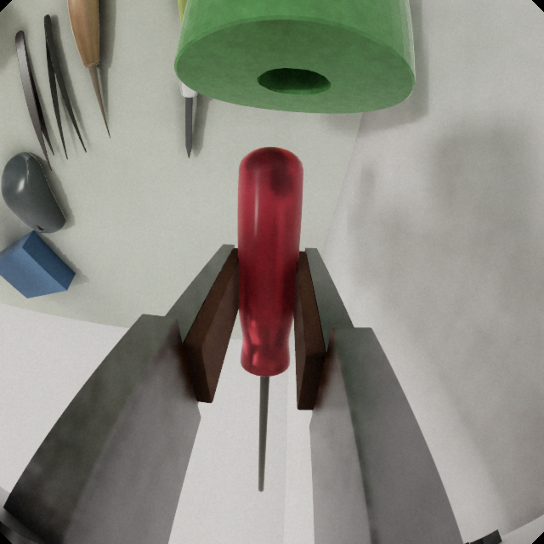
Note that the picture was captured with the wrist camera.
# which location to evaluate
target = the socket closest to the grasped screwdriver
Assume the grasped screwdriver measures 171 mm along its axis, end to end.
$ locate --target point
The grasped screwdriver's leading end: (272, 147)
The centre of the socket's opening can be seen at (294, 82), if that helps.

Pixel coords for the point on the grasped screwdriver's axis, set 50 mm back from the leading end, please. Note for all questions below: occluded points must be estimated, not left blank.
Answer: (265, 316)

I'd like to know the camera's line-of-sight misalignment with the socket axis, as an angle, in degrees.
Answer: 68 deg

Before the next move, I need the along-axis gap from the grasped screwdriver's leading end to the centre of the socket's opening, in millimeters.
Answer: 21 mm

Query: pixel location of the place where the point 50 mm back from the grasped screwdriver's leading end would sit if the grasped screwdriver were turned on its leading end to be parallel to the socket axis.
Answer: (260, 312)

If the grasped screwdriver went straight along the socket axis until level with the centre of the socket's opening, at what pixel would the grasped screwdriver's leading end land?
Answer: (277, 79)

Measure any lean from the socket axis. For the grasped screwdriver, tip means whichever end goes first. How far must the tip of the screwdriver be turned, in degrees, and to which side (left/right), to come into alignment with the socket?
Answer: 2 degrees, right

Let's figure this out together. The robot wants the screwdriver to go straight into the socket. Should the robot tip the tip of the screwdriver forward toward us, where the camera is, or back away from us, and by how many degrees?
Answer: Forward toward us, 3 degrees.

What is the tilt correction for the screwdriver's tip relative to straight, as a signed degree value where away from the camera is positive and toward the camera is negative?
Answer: -3°

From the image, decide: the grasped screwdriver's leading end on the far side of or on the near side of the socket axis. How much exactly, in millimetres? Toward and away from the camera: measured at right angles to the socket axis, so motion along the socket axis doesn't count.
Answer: Near side, 2 mm

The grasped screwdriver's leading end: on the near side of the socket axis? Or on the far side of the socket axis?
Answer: Near side
